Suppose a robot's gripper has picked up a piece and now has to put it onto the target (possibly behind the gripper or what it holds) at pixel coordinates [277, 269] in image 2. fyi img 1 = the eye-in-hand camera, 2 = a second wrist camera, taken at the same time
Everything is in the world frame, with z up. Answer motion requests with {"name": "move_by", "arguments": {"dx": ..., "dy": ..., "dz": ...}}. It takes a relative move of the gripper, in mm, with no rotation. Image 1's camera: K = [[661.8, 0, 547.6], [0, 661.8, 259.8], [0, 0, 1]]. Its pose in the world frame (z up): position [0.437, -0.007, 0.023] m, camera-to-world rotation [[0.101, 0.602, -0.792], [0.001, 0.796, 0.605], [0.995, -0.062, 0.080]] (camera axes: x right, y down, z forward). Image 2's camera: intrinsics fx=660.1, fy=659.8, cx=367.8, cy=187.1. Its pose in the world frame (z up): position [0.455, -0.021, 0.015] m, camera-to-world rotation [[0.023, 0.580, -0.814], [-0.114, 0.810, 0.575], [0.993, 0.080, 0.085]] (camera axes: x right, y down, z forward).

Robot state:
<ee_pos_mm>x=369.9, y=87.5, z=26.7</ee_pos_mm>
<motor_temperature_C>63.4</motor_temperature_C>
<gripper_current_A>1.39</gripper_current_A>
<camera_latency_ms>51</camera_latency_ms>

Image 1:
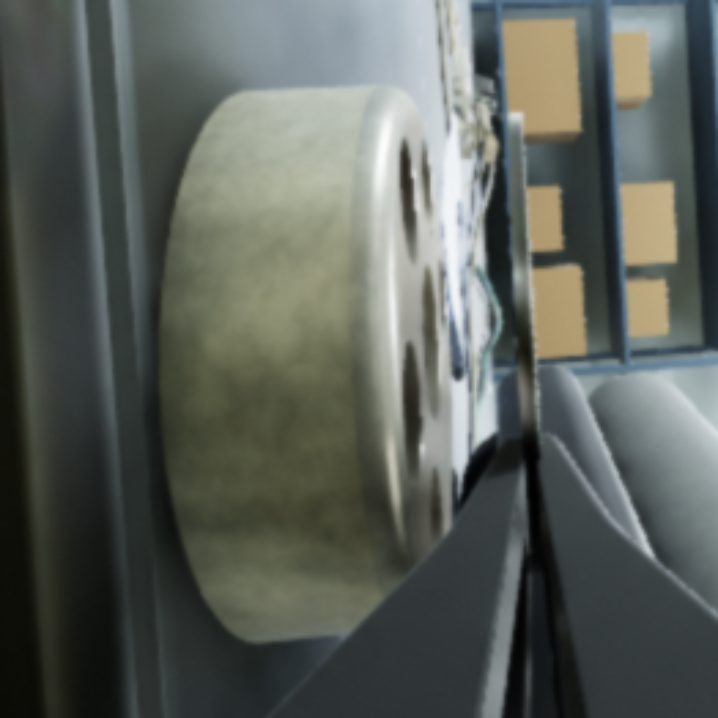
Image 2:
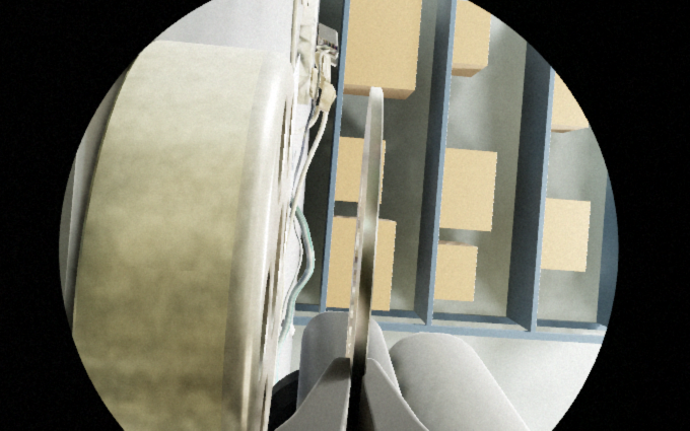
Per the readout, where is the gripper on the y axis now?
87.5 mm
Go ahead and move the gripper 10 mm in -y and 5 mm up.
{"name": "move_by", "arguments": {"dx": 0.0, "dy": -10.0, "dz": 5.0}}
